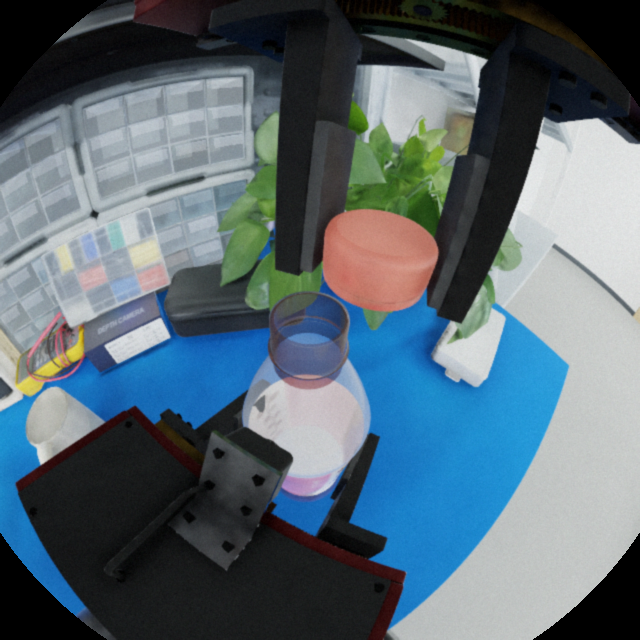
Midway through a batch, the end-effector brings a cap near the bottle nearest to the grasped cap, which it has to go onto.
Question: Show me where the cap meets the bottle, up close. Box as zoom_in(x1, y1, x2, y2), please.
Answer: zoom_in(230, 190, 530, 490)
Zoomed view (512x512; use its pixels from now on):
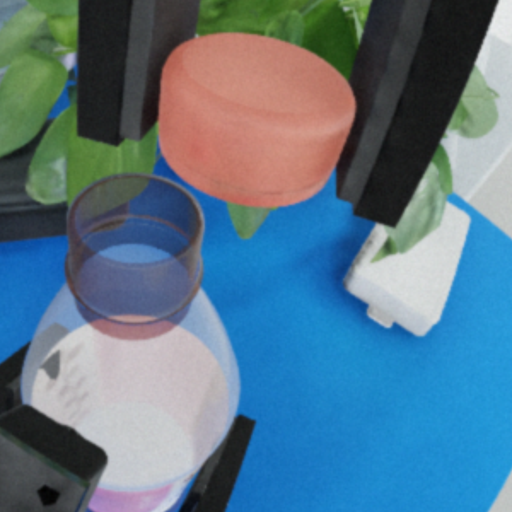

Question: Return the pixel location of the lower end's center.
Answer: x=246, y=146

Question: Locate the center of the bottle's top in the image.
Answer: x=135, y=215

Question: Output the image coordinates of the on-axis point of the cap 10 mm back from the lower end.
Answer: x=258, y=95

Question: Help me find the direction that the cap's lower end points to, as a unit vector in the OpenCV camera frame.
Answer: [-0.06, 0.68, 0.73]

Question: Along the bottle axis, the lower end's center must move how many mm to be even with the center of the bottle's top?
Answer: 15.2 mm

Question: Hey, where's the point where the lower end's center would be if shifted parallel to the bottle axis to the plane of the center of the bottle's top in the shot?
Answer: x=231, y=211

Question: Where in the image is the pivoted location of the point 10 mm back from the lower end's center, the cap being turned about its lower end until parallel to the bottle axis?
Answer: x=257, y=94

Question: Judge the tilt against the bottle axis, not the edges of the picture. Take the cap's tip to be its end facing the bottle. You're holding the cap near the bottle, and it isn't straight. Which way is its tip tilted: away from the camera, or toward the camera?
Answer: away

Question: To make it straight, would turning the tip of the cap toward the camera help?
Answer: Yes

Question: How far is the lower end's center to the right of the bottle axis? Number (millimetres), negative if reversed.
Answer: 17.3

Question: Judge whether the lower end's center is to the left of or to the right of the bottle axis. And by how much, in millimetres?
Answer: 17.3 mm right

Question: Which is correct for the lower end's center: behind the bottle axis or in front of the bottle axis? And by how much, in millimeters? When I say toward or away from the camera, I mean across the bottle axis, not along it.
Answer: 4.9 mm behind
